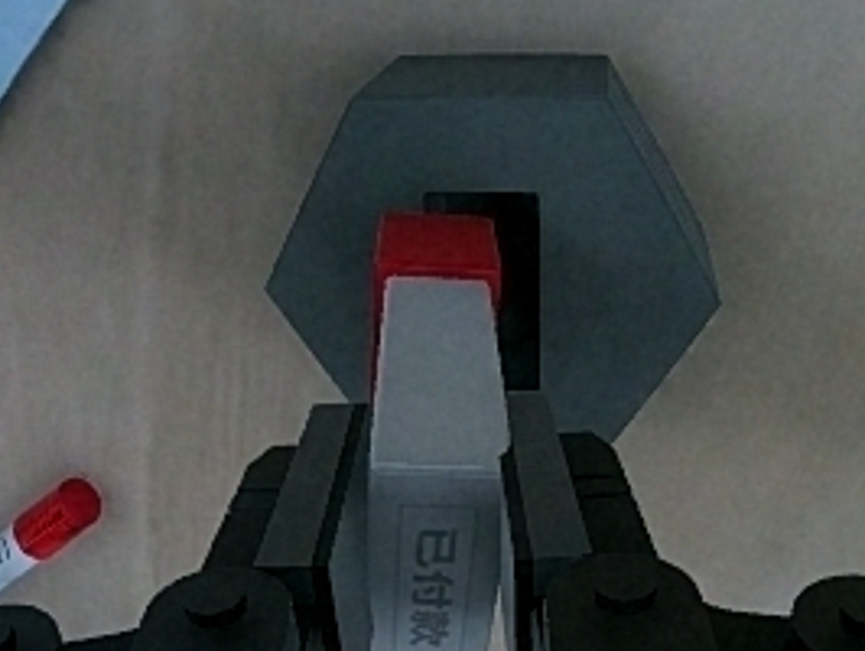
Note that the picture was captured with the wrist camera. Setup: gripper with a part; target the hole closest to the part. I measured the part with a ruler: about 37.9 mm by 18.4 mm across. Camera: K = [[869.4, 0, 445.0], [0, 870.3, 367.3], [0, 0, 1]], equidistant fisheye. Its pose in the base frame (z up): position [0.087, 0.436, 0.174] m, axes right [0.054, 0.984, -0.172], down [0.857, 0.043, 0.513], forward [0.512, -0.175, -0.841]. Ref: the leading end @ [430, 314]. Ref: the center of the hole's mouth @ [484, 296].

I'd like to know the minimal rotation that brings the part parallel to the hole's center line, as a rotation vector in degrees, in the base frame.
[11, 0, 0]
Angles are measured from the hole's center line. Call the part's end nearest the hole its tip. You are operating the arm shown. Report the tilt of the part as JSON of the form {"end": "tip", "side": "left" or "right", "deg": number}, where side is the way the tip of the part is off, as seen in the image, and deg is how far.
{"end": "tip", "side": "left", "deg": 10}
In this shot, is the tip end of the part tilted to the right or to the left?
It's tilted to the left.
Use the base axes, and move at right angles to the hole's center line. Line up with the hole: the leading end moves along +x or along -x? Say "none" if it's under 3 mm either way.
none
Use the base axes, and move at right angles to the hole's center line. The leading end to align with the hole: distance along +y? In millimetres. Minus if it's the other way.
8.8
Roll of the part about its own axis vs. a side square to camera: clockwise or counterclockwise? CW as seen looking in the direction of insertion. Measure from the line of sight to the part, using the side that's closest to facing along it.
clockwise
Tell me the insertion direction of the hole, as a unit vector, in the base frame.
[0.00, 0.00, -1.00]
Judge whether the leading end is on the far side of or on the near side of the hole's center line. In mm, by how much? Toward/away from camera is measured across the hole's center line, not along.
4.0 mm to the far side
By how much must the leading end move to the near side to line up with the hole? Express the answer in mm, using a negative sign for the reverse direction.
4.0
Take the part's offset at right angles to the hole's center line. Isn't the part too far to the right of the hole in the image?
No
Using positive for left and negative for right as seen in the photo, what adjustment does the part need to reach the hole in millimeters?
-7.9 mm
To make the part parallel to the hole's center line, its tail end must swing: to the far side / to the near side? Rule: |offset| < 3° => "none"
far side
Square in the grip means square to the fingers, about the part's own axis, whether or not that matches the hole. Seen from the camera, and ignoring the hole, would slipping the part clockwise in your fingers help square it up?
No
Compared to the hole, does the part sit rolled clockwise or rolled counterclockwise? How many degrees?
7° clockwise
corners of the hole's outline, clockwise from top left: [423, 191], [539, 192], [539, 392], [436, 387]
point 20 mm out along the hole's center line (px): [467, 352]
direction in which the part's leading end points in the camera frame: [-0.02, -0.51, 0.86]
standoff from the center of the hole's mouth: 5.8 mm
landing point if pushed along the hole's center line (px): [436, 300]
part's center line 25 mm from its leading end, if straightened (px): [399, 392]
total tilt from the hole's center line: 11°
